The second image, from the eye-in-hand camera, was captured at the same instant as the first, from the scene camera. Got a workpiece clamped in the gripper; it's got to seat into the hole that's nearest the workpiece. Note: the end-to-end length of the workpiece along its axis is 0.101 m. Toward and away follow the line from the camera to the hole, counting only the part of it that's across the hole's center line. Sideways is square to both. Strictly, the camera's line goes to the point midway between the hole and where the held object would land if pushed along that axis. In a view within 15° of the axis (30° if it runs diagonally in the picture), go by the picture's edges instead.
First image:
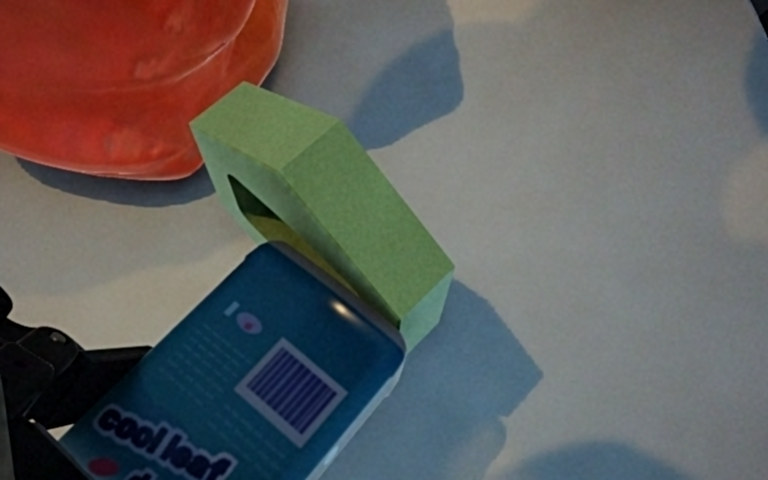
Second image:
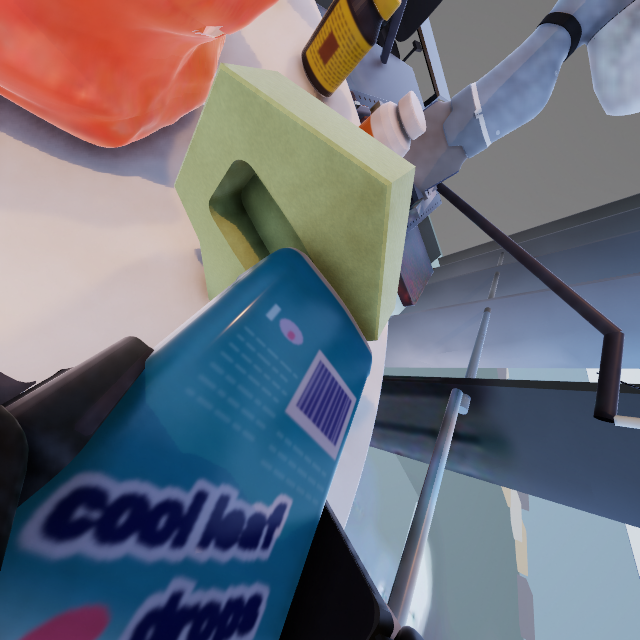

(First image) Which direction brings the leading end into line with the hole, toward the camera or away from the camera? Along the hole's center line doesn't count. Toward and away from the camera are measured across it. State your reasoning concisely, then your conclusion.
The first image: leading end at [341, 301], hole at [295, 252]
The second image: leading end at [315, 311], hole at [270, 260]
Let g be the gap along the axis, d the offset away from the first image's camera, and s the offset downward in the first image
s ≈ 22.2 mm
In the first image it looks -0.4 mm out along the axis: 0.98 g + 0.21 d - 0.01 s = -0.4
In the second image it looks -3.5 mm out along the axis: 0.78 g + 0.6 d + 0.2 s = -3.5
Solving: g = 3.7 mm, d = -18.0 mm
=> away

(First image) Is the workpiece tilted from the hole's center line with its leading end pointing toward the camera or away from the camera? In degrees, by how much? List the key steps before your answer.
If it were straight, the workpiece would be seen about 78° from end-on
It's seen about 73° from end-on
Its rear end leans 78 - 73 = 5° toward the camera, so its leading end points away from the camera
=> away, 5°

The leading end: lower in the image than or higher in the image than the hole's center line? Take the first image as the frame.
lower

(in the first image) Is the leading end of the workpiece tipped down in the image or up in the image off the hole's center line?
up
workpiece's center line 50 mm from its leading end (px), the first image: [230, 421]
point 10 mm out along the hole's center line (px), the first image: [274, 271]
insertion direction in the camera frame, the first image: [0.70, -0.65, 0.31]
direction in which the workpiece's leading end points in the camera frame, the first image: [0.63, -0.67, 0.40]
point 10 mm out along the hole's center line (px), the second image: [254, 271]
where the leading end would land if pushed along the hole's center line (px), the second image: [320, 306]
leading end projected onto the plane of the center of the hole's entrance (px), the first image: [349, 293]

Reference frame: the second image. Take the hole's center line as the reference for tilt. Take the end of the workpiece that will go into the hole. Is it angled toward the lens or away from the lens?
Away from the lens
